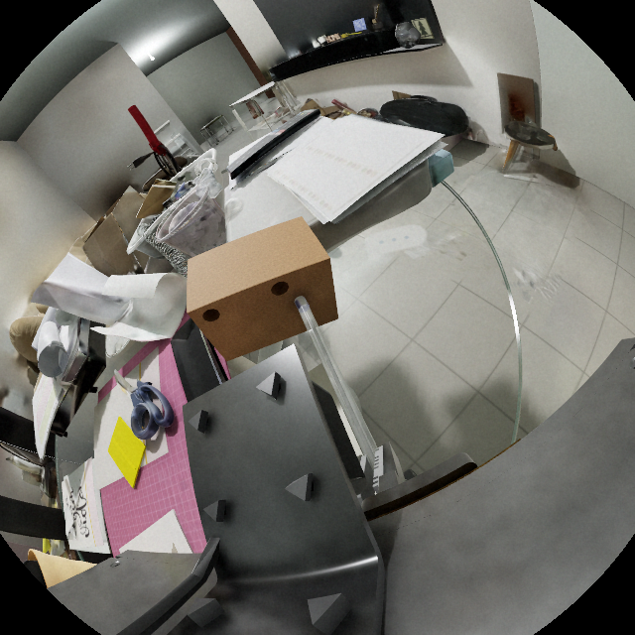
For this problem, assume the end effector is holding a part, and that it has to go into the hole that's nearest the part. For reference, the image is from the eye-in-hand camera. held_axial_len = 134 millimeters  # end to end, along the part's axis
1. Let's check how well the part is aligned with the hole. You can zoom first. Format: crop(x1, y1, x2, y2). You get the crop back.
crop(240, 270, 340, 370)
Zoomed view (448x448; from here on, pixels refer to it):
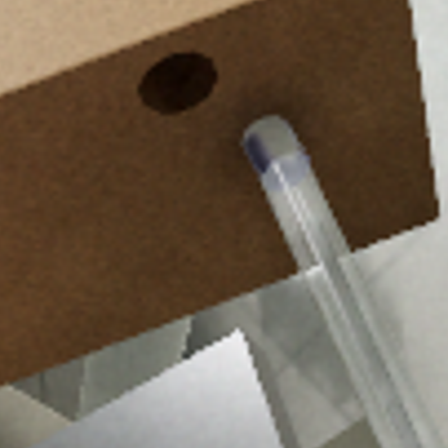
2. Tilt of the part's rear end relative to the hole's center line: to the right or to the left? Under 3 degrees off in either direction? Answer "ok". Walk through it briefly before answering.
Leading end at [264, 134]
50 mm back along its center line: [384, 391]
If it were straight, that would be at [380, 394]
The difference has a component of 4.9 px to the right
At about 7.7 px/mm, that's 4.9 / 7.7 = 0.6 mm
Its rear end leans asin(0.6 / 50) = 1° that way, so its leading end points to the left
Final answer: ok
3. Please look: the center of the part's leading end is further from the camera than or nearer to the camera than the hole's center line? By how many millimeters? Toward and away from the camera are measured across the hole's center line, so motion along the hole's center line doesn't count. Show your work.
Leading end at [264, 134], hole at [178, 83]
Gap along the axis ≈ 3.7 mm
Pushed straight in, it lands at [257, 118]
Its miss has a component of 63.5 px further from the camera
Scale that way ≈ 4.62 px/mm
Offset = 63.5 / 4.62 = 13.7 mm
Final answer: 13.7 mm further
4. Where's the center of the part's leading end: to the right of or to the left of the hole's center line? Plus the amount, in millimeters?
9.2 mm right
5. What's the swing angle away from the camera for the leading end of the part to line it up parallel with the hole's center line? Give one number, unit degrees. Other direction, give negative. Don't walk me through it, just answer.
0
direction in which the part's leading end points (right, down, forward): [-0.35, -0.71, 0.61]
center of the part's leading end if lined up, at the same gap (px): [184, 99]
